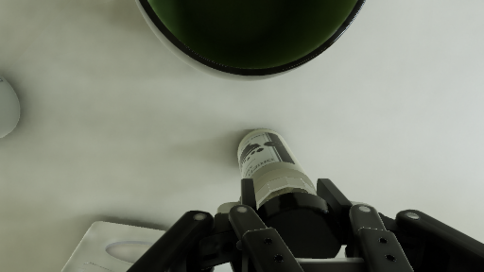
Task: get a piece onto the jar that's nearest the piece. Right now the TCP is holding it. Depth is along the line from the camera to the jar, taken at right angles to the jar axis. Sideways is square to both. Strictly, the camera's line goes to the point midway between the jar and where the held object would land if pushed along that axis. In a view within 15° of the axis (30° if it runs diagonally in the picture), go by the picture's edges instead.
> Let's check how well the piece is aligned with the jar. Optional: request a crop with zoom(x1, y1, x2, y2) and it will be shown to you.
zoom(210, 112, 370, 272)
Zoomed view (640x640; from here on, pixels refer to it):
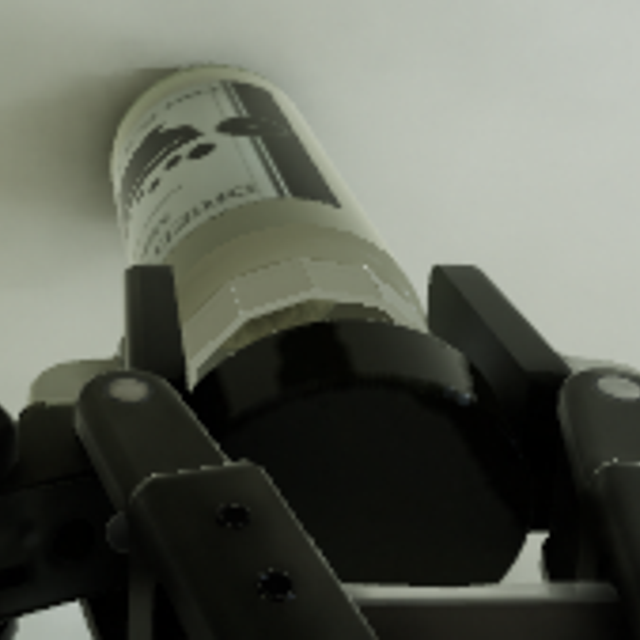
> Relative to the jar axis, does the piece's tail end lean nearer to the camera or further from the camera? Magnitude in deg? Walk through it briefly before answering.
If it were straight, the piece would be seen about 42° from end-on
It's seen about 44° from end-on
Its tail end leans 44 - 42 = 2° further from the camera, so its leading end points nearer to the camera
So: Further, 2 degrees
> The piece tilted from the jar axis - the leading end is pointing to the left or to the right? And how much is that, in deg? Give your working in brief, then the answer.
Leading end at (333,458)
10 mm back along its center line: (349,516)
If it were straight, that would be at (355,511)
The difference has a component of 7.5 px to the left
At about 8.19 px/mm, that's 7.5 / 8.19 = 0.9 mm
Its tail end leans asin(0.9 / 10) = 5° that way, so its leading end points to the right
So: Right, 5 degrees
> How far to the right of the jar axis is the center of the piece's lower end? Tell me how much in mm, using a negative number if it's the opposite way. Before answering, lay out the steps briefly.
Leading end at (333,458), jar at (311,410)
Gap along the axis ≈ 9.9 mm
Pushed straight on, it lands at (314,411)
Its miss has a component of 2.2 px to the right
Scale that way ≈ 7.21 px/mm
Offset = 2.2 / 7.21 = 0.3 mm
So: 0.3
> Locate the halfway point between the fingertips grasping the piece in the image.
(295,317)
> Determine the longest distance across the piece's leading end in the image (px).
343 px
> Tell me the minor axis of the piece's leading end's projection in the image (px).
260 px
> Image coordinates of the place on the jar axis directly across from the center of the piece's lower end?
(330,457)
